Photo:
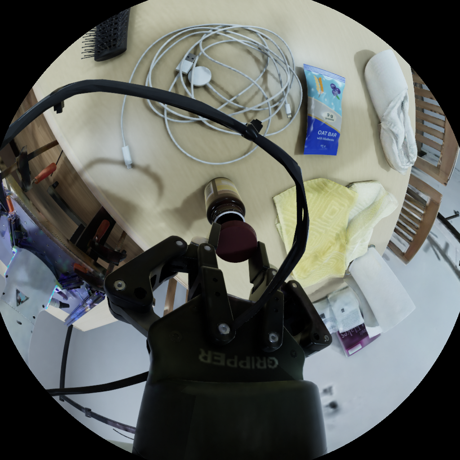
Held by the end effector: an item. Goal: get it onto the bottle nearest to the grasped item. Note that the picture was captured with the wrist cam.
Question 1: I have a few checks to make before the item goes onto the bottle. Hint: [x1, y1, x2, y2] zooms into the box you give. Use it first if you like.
[180, 190, 280, 290]
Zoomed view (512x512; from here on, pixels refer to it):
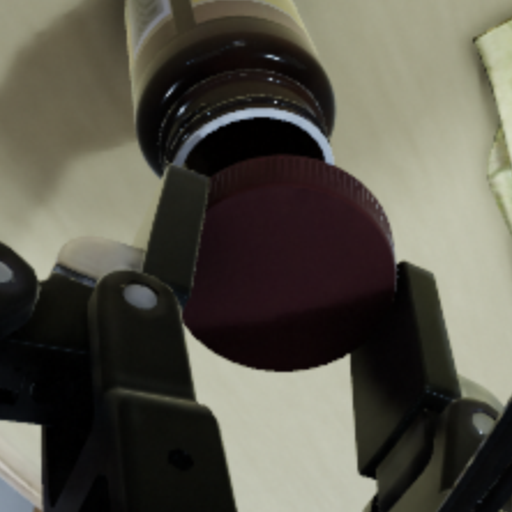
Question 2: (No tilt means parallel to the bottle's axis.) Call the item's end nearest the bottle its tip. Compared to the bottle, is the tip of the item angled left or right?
Right.
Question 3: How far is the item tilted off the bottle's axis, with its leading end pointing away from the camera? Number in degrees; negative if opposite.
12.3
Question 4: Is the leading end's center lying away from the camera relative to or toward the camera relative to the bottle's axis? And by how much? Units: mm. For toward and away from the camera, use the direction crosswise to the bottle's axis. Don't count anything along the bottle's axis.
toward, 2.5 mm
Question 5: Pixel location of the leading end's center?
[282, 253]
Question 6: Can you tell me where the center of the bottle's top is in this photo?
[253, 180]
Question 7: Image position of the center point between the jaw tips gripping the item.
[281, 255]
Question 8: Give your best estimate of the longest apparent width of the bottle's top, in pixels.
168 px
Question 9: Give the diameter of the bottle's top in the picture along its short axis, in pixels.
130 px
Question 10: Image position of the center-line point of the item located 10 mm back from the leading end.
[282, 284]
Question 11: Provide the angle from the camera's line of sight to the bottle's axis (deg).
38.7 degrees
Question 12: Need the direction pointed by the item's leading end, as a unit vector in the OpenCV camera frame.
[0.03, -0.49, 0.87]
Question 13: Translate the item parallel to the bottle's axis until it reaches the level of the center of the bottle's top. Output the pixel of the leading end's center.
[258, 168]
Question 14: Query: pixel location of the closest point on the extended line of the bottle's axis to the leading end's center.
[276, 265]
